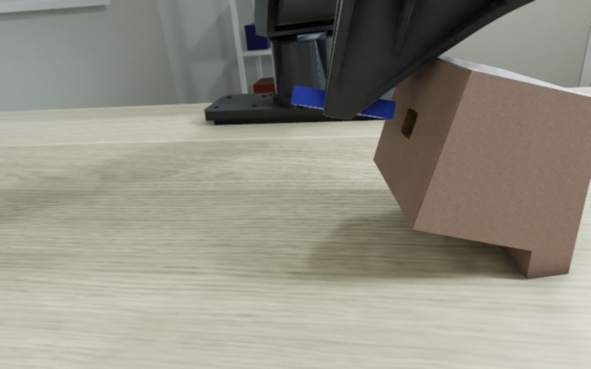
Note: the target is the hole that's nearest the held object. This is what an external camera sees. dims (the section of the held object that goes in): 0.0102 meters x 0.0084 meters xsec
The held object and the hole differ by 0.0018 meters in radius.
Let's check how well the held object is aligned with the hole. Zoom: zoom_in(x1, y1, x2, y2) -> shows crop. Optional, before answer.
zoom_in(350, 80, 450, 180)
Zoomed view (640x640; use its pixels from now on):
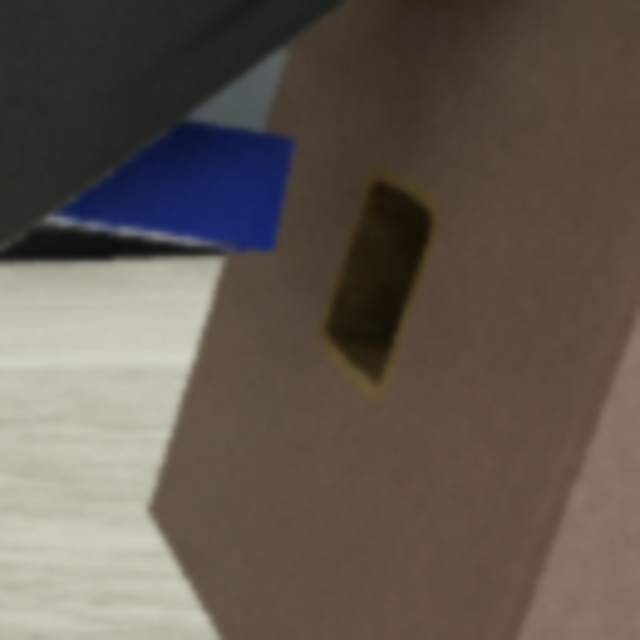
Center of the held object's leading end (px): (271, 196)
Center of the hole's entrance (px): (377, 277)
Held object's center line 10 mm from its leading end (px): (128, 174)
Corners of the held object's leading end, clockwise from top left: (267, 144), (297, 137), (276, 251), (247, 253)
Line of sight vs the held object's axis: 78 deg
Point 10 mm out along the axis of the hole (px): (236, 248)
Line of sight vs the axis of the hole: 71 deg
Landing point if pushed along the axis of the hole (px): (366, 216)
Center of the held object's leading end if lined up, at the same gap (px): (280, 257)
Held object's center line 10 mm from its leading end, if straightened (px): (132, 167)

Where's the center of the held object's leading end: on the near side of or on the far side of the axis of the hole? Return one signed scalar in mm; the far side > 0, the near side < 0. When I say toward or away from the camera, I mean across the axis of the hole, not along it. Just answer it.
5

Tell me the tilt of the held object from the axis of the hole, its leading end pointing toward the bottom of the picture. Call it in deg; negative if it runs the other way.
-3

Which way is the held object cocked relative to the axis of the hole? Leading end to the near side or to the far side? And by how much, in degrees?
5 deg to the near side

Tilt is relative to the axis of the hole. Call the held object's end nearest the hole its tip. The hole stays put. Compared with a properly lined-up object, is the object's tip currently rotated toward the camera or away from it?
The tip is rotated 5° toward the camera.

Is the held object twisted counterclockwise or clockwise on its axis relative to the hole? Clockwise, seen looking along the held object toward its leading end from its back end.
Counterclockwise
